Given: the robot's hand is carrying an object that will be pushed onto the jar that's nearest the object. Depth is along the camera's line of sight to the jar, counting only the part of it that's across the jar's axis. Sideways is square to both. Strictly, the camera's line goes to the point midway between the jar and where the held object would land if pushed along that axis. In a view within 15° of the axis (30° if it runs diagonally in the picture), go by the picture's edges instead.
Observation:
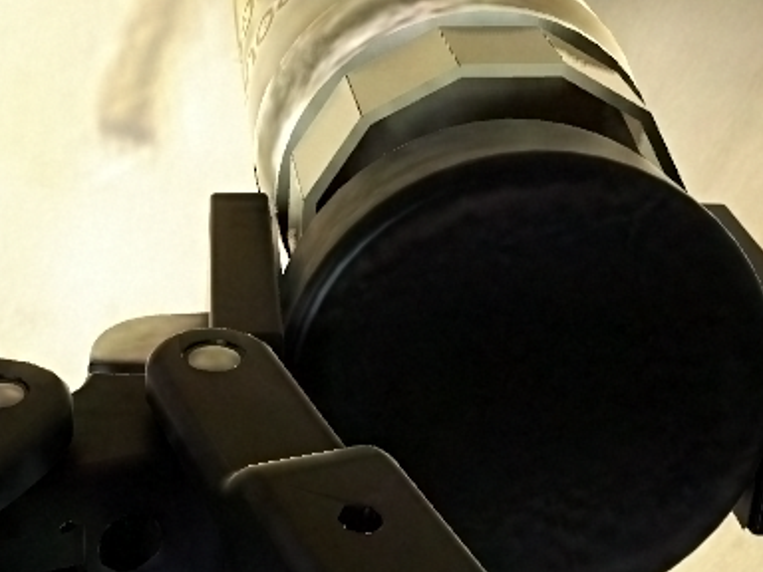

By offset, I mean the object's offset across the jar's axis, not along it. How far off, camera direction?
7 mm too far from the camera.
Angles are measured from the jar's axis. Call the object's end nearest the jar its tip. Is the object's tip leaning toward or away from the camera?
It's leaning away from the camera.
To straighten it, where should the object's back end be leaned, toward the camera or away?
It should be leaned away from the camera.
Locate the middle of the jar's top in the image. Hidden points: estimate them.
[491, 243]
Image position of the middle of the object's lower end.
[498, 340]
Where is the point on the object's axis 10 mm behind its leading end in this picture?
[519, 378]
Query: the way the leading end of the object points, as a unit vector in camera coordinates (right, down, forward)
[-0.03, -0.22, 0.97]
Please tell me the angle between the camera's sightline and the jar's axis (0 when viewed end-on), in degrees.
33 degrees
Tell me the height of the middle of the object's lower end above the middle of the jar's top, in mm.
7 mm
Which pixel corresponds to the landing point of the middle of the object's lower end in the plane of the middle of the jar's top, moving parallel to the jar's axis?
[482, 303]
